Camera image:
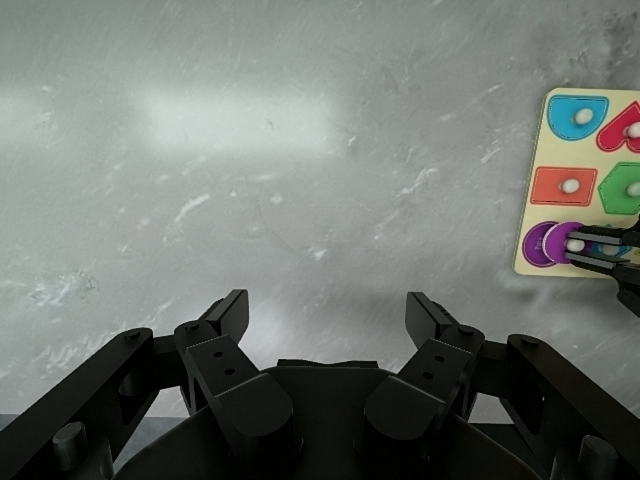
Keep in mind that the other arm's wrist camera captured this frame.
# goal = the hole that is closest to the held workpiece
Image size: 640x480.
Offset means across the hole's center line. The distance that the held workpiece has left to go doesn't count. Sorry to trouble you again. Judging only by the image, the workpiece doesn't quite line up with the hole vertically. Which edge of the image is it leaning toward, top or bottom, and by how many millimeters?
Top, 6.7 mm
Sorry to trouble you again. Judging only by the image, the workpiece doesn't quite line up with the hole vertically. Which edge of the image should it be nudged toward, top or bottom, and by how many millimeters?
Bottom, 6.7 mm
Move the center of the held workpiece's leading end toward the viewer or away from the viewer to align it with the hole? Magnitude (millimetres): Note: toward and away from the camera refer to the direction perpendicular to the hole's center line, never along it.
toward, 8.8 mm
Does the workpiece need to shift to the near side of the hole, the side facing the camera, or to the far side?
near
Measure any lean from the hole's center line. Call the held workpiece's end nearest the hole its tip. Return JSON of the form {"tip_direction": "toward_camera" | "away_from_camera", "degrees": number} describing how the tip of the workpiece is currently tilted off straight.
{"tip_direction": "away_from_camera", "degrees": 6}
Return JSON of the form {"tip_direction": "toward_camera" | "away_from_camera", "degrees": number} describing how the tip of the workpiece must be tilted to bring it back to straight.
{"tip_direction": "toward_camera", "degrees": 6}
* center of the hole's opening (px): (546, 244)
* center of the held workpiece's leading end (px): (566, 242)
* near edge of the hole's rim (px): (526, 239)
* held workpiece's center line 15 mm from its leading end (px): (578, 245)
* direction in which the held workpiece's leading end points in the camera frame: [0.12, -0.19, 0.97]
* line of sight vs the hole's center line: 41°
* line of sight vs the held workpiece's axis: 38°
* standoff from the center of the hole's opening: 10.1 mm
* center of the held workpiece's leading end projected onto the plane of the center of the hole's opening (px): (557, 240)
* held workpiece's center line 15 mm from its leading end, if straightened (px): (580, 245)
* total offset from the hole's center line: 11.0 mm
